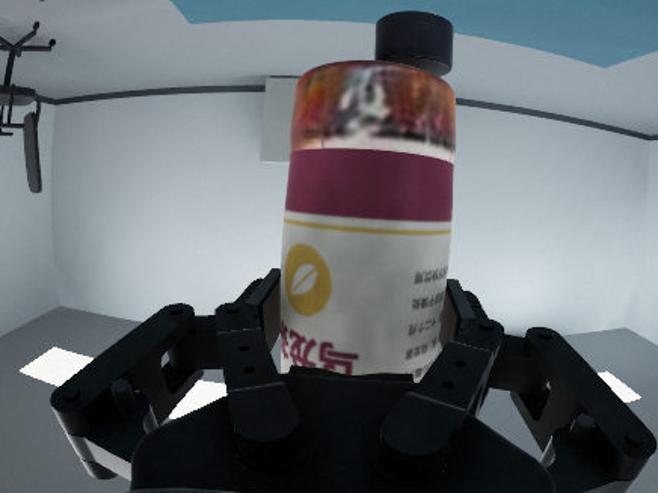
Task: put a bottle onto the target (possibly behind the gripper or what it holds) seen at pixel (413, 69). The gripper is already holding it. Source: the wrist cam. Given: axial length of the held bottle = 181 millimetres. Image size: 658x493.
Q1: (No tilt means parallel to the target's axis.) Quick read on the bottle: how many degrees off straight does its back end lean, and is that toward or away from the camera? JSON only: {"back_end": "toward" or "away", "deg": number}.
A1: {"back_end": "toward", "deg": 3}
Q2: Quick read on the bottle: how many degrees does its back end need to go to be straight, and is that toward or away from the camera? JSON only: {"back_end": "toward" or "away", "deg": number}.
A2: {"back_end": "away", "deg": 3}
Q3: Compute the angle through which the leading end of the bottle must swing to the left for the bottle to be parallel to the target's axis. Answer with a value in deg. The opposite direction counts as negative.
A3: 1
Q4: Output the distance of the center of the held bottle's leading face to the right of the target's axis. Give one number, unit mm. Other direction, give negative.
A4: -14.2
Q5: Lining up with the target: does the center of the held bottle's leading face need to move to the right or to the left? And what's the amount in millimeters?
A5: right, 14.2 mm
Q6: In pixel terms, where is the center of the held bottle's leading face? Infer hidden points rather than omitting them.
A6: [376, 84]
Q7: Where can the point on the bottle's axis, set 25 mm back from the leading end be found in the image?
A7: [371, 144]
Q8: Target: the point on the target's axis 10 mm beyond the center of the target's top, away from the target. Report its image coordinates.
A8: [411, 94]
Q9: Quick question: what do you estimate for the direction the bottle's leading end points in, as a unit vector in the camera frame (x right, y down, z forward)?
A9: [0.07, -1.00, -0.05]
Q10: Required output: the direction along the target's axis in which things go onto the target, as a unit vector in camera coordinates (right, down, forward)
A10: [0.06, -0.99, -0.11]
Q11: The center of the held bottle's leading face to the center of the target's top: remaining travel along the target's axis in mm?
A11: 5.4 mm
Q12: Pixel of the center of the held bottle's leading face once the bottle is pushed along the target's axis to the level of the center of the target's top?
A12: [376, 71]
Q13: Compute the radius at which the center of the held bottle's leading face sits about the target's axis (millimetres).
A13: 15.1 mm
